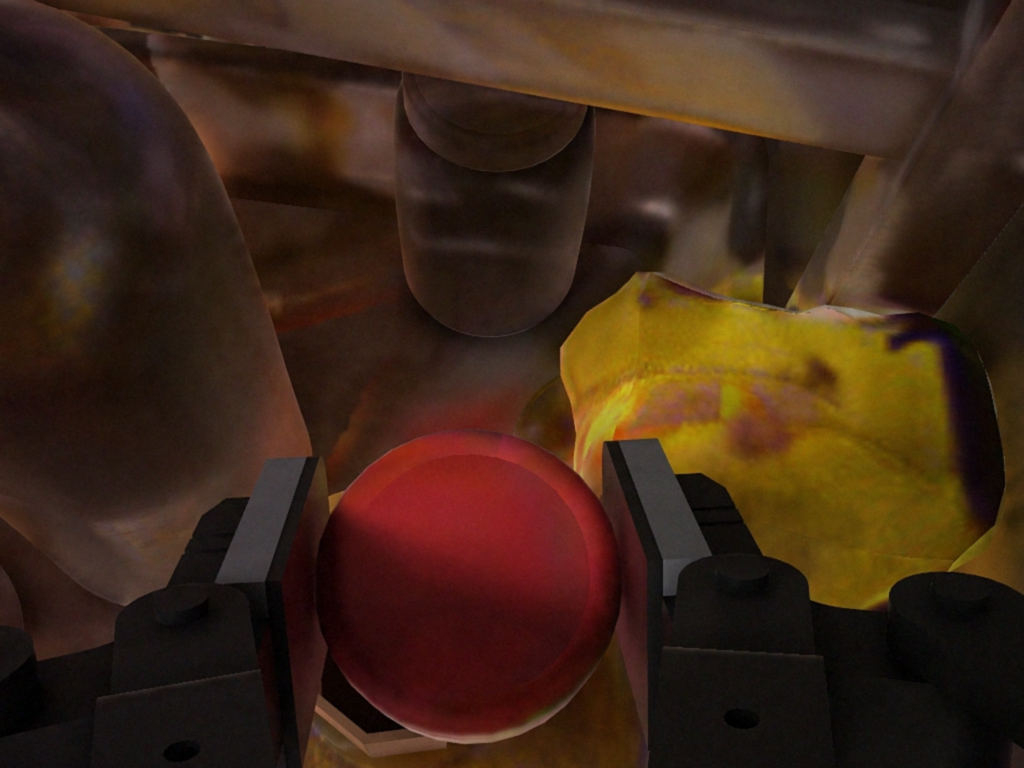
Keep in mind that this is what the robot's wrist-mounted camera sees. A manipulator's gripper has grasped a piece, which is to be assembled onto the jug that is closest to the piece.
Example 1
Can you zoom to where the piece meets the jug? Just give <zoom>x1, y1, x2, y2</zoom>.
<zoom>140, 208, 700, 768</zoom>
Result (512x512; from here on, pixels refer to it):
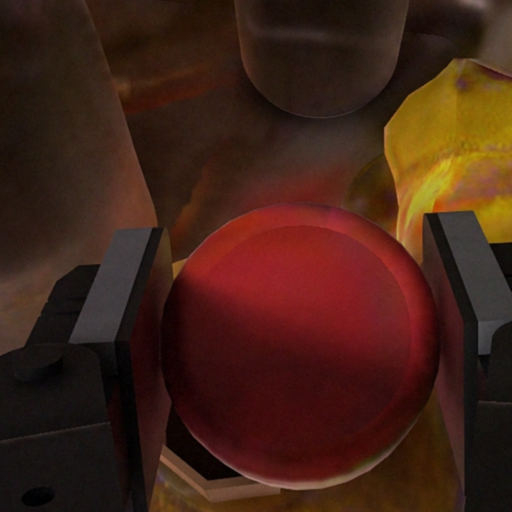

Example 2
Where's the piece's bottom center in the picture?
(302, 360)

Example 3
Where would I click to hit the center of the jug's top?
(234, 395)

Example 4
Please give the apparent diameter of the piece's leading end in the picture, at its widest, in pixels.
252 px

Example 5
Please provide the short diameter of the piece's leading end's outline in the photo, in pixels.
248 px

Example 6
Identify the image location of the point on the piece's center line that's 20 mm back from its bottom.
(301, 336)

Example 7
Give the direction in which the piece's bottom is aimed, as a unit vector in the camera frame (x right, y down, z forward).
[-0.02, 0.32, 0.95]

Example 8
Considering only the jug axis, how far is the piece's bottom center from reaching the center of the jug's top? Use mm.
Hard to tell when looking along the axis: about 9 to 28 mm. A side view would settle it.

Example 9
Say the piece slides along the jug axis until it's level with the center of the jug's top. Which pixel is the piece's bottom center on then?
(302, 392)

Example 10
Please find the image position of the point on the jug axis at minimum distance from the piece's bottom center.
(225, 363)

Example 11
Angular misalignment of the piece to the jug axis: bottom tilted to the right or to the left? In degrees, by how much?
Right, 1 degree

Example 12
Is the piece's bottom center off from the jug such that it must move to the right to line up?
No

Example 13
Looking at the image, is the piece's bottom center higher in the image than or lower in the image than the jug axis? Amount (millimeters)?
Higher, 0.6 mm

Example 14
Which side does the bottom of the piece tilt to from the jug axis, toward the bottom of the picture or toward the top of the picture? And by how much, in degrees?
Up, 5 degrees

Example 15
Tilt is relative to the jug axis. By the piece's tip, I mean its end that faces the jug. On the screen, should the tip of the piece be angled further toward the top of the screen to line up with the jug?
No

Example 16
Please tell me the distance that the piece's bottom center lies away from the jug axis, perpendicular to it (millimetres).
11.0 mm
